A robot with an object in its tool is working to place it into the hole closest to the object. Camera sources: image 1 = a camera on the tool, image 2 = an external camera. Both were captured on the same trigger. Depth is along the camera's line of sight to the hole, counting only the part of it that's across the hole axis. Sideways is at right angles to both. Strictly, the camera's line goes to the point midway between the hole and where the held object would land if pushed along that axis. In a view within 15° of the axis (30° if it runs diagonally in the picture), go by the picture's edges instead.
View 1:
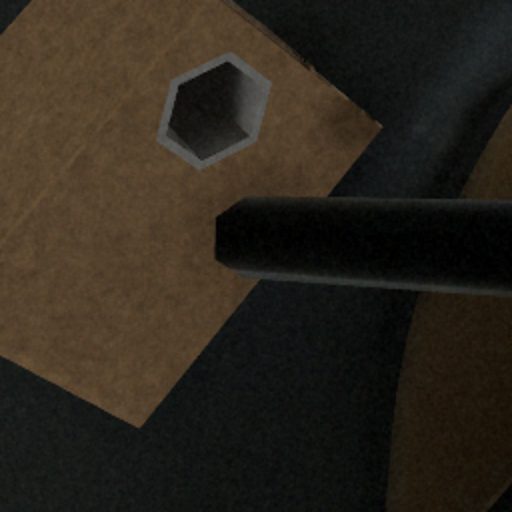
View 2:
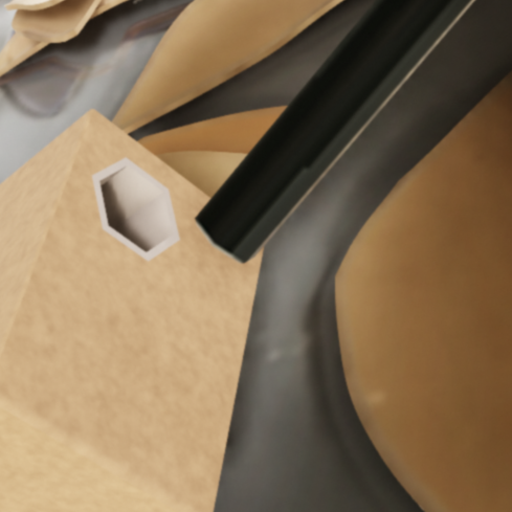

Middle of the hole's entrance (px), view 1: (215, 111)
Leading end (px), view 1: (241, 236)
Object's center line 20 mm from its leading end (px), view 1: (353, 241)
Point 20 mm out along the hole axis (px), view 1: (286, 180)
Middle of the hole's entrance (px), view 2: (136, 208)
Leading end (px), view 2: (221, 241)
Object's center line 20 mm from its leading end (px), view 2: (329, 113)
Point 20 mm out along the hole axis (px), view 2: (243, 131)
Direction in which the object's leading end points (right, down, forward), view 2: [-0.63, 0.73, 0.26]
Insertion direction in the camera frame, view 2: [-0.70, 0.44, 0.56]
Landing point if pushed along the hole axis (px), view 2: (158, 282)
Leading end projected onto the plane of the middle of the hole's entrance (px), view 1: (201, 193)
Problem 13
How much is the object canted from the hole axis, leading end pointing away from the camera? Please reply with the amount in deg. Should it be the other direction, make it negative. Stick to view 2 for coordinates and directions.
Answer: -20
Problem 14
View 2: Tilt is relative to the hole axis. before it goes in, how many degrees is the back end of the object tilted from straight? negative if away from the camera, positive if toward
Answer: -20°
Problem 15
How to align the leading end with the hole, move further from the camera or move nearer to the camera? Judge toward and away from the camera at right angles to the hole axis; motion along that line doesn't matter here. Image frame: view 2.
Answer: Further
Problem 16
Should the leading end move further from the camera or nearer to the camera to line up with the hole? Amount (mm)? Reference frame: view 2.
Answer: Further, 5 mm
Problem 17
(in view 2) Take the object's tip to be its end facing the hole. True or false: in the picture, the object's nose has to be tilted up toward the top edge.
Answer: True
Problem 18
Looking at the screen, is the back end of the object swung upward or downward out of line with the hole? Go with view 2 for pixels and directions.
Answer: upward
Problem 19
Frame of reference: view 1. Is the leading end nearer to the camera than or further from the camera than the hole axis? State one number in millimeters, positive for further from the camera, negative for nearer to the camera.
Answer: 7
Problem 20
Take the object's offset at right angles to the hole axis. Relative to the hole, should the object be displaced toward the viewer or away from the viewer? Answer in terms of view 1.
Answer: Toward the viewer
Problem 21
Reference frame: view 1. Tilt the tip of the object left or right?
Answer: Right
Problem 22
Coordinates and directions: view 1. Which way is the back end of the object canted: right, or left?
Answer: It's canted right.
